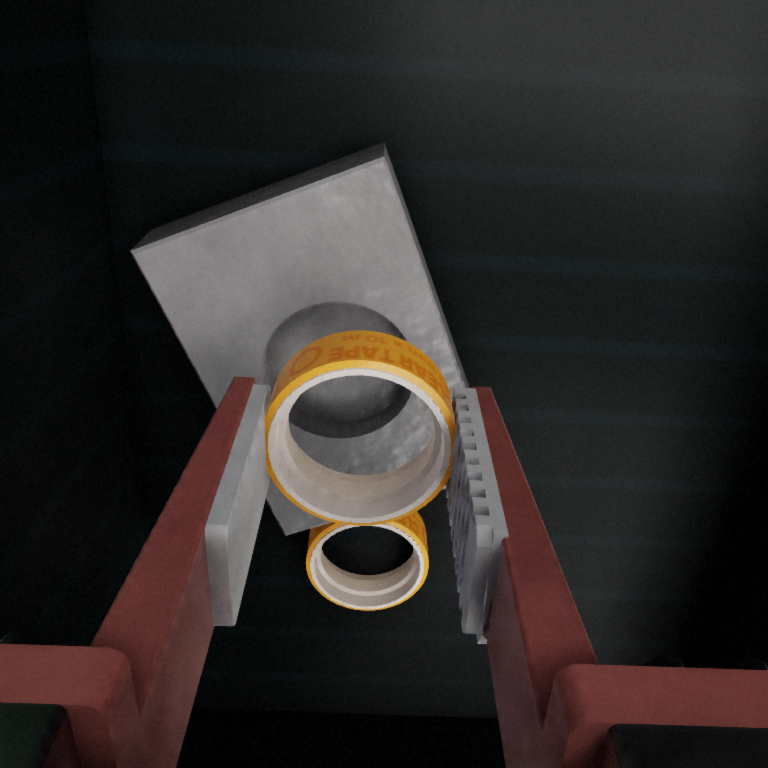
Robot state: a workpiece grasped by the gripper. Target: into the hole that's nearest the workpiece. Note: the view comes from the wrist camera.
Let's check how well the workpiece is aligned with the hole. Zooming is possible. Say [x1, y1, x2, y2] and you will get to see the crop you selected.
[210, 190, 570, 550]
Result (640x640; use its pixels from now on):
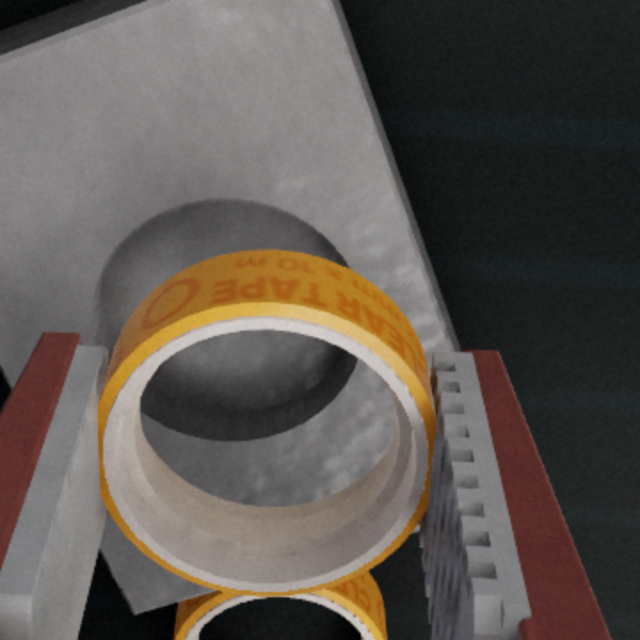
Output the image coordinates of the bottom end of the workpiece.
(269, 393)
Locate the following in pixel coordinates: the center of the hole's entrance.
(228, 326)
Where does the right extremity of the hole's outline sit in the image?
(363, 337)
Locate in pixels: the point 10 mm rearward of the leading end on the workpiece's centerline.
(266, 443)
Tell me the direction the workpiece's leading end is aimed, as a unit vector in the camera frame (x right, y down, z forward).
[0.00, -0.47, 0.88]
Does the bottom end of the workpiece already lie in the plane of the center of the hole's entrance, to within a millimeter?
no
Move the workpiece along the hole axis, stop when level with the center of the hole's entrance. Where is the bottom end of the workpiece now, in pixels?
(275, 272)
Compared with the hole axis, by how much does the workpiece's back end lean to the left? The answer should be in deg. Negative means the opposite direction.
0
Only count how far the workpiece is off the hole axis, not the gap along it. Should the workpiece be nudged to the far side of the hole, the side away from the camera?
Yes
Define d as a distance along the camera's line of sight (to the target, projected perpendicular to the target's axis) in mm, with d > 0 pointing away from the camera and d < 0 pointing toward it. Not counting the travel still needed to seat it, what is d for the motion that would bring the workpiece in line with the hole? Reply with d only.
8.3
